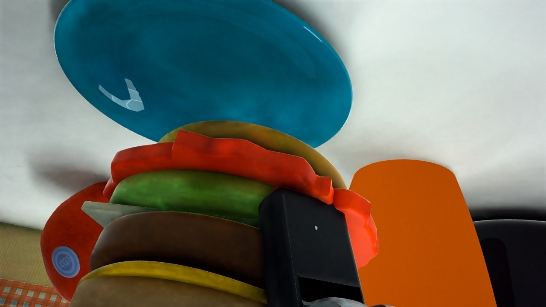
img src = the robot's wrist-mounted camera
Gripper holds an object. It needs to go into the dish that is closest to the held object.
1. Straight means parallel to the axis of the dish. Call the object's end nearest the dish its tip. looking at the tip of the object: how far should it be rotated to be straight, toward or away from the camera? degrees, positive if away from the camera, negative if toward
-9°
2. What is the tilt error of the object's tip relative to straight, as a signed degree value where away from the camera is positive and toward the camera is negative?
+9°
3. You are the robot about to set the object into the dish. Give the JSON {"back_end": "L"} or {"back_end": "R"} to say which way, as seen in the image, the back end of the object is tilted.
{"back_end": "L"}
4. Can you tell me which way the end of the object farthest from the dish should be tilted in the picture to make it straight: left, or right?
Right
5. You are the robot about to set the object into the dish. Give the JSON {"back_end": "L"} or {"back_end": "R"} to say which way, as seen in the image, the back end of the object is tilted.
{"back_end": "L"}
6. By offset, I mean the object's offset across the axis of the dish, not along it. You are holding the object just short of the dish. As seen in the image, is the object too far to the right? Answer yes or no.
Yes
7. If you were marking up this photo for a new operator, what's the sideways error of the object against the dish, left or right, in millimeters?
Right, 19.5 mm
